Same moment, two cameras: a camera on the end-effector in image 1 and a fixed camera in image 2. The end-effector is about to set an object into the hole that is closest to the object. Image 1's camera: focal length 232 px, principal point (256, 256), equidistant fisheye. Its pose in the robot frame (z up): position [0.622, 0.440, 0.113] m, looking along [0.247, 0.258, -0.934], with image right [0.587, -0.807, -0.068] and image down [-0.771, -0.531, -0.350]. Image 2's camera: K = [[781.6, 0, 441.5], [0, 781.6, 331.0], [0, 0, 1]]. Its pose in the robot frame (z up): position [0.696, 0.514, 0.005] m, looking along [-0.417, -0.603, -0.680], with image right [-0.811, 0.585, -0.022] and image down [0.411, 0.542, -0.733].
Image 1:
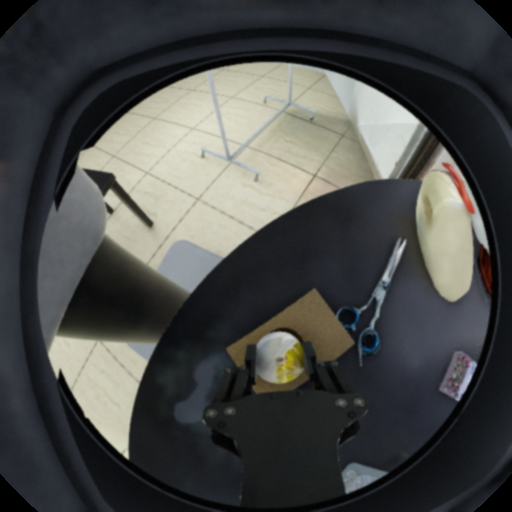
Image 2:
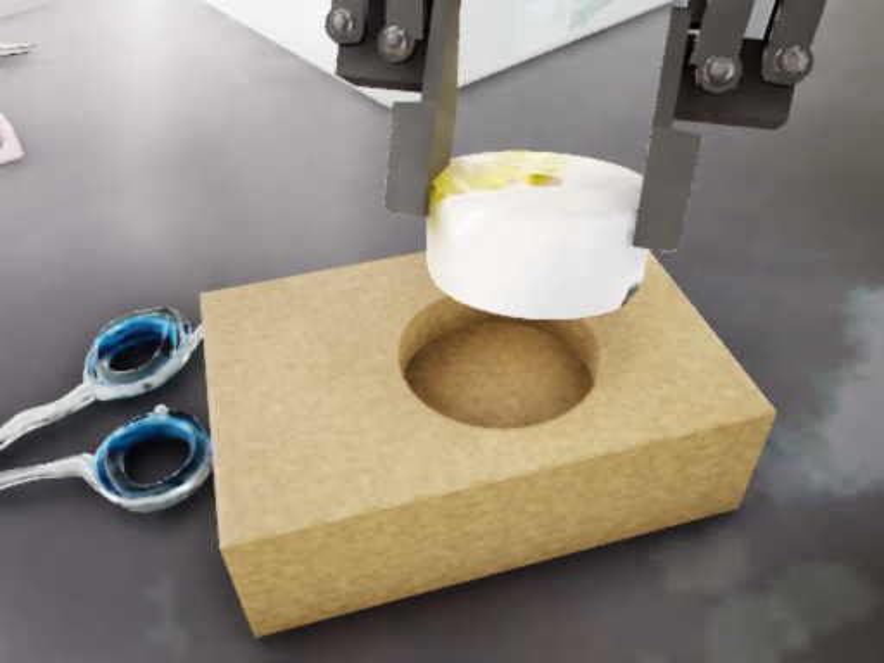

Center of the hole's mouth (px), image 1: (283, 348)
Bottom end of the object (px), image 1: (278, 354)
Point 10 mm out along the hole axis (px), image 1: (284, 349)
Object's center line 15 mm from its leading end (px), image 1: (279, 360)
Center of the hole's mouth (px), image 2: (498, 351)
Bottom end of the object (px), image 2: (532, 271)
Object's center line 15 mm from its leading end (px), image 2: (539, 196)
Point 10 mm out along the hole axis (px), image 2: (499, 315)
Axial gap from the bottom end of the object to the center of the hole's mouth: 19.5 mm
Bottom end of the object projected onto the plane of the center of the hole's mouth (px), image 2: (527, 344)
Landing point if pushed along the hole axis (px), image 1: (278, 352)
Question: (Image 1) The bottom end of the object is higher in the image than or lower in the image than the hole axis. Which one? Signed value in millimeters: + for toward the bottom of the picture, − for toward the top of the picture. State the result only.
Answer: 3.5
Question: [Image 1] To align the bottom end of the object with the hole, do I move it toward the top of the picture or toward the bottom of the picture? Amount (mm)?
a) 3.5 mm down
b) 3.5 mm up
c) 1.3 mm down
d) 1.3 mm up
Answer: b
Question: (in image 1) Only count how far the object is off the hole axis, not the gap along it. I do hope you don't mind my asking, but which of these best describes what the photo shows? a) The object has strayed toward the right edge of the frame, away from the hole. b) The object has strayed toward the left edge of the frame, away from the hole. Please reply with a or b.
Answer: b
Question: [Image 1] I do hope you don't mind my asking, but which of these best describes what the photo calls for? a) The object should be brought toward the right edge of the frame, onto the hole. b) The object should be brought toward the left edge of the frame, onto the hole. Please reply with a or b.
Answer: a
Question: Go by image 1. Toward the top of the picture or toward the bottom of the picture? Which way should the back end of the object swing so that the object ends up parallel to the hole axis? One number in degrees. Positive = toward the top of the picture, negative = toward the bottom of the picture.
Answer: 15.0
